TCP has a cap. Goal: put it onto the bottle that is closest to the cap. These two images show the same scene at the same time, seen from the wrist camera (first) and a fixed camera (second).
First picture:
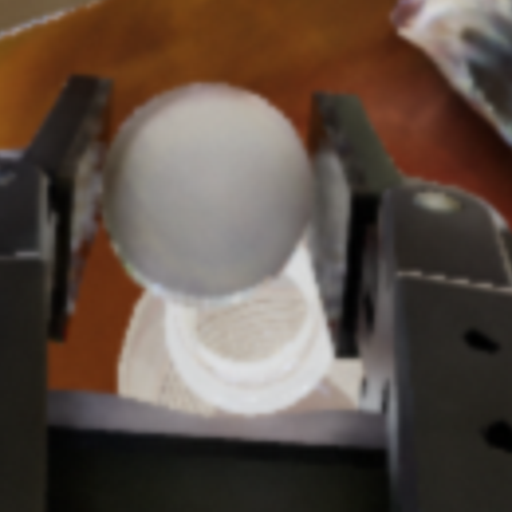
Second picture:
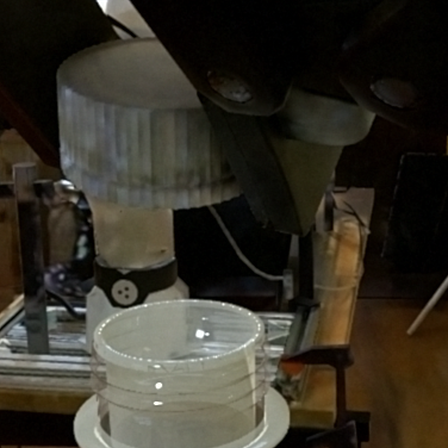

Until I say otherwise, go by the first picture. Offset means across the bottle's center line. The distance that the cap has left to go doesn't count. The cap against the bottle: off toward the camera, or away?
away
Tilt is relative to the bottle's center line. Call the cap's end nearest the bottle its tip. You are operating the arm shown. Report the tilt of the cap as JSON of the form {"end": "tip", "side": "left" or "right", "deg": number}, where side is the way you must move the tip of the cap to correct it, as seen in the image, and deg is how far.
{"end": "tip", "side": "right", "deg": 4.0}
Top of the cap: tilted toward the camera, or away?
Toward
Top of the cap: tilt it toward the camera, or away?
Away
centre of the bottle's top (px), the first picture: (245, 291)
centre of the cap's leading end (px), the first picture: (205, 203)
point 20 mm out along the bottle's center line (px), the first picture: (236, 248)
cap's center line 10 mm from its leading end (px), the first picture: (207, 190)
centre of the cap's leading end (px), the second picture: (166, 161)
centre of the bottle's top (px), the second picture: (180, 328)
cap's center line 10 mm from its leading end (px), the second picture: (165, 98)
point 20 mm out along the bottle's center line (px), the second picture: (176, 195)
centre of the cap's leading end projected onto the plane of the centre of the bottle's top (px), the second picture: (171, 311)
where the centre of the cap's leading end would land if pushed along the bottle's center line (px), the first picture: (220, 258)
